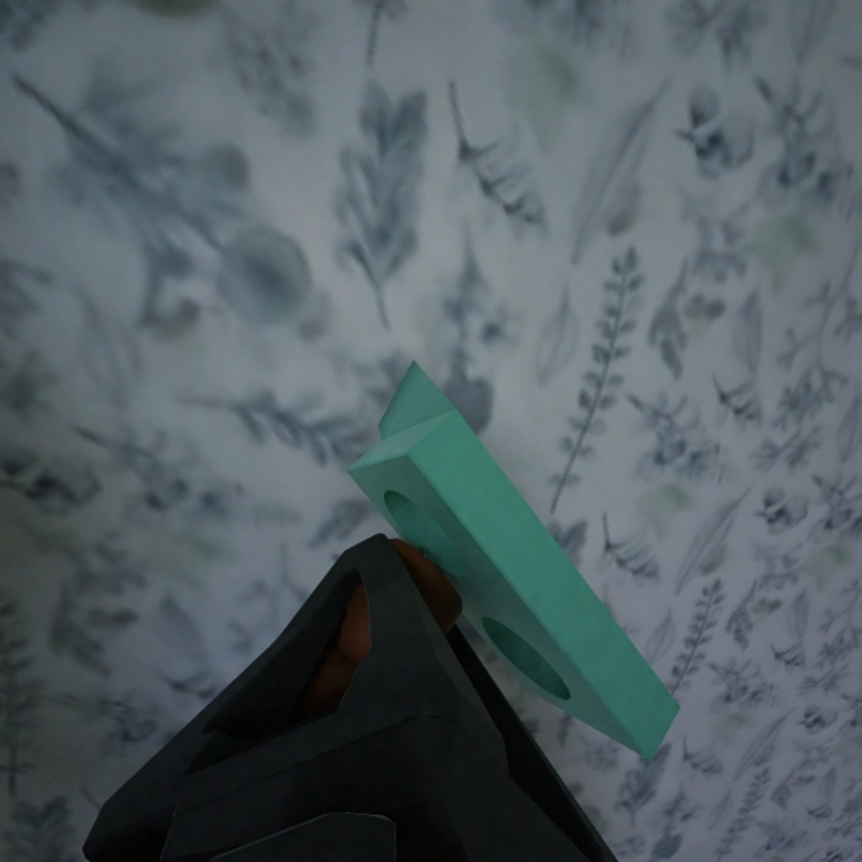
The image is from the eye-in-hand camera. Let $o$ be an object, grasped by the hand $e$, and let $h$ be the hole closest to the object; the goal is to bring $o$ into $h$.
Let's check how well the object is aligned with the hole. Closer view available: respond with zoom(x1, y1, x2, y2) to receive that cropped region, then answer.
zoom(100, 420, 510, 830)
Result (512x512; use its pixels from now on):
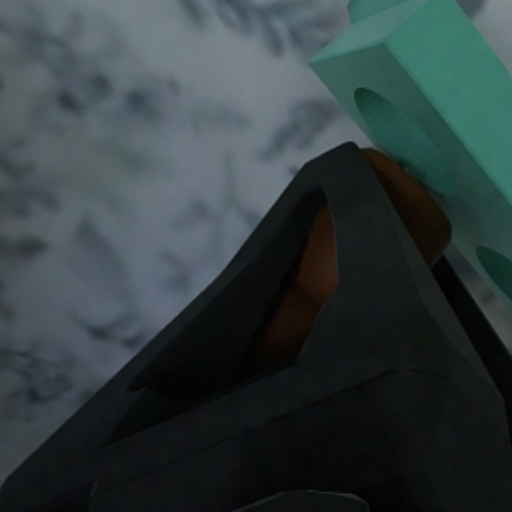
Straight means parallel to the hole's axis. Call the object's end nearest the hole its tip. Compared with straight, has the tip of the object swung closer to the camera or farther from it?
closer
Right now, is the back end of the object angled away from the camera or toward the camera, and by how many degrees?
Away from the camera, 2.4 degrees
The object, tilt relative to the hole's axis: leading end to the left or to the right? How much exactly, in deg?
1.5 degrees left
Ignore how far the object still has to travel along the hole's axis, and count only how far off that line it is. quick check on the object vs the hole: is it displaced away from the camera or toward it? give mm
away from the camera, 12.6 mm
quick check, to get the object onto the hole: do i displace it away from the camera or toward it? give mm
toward the camera, 12.6 mm
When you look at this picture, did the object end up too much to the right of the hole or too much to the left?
right
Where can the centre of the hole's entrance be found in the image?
(403, 142)
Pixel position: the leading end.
(408, 188)
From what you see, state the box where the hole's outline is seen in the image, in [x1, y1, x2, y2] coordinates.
[354, 87, 457, 195]
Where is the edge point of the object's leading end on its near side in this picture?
(418, 181)
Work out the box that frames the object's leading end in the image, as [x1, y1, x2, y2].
[364, 143, 455, 234]
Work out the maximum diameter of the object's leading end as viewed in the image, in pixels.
127
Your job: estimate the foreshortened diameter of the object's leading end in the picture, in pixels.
23
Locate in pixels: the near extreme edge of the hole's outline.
(416, 125)
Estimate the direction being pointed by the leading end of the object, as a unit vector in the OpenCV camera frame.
[0.67, -0.64, 0.38]
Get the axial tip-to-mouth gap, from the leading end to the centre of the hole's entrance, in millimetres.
3.8
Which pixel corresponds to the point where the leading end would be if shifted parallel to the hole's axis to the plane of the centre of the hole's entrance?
(419, 177)
